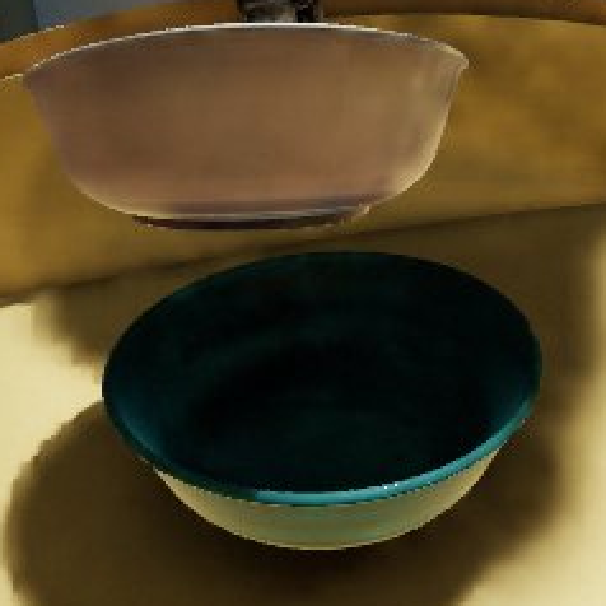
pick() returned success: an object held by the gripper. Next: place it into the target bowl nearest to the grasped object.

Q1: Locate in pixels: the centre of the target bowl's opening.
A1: (320, 334)
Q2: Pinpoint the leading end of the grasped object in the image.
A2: (250, 207)
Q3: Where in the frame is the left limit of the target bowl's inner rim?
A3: (117, 356)
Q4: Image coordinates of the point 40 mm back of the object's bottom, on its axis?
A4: (244, 66)
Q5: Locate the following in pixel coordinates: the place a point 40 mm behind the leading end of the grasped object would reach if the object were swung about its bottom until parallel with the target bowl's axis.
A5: (228, 66)
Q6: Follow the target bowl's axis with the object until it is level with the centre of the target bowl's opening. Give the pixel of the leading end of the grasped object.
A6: (264, 303)
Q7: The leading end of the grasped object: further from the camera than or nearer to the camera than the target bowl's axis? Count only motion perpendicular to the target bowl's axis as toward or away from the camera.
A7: further
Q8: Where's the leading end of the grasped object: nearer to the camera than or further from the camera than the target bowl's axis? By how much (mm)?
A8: further, 22.9 mm
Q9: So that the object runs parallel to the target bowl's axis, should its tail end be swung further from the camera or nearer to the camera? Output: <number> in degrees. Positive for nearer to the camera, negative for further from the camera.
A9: +5.9
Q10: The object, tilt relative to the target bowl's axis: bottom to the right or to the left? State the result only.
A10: left
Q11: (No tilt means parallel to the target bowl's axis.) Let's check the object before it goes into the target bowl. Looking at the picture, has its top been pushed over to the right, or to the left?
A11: Right
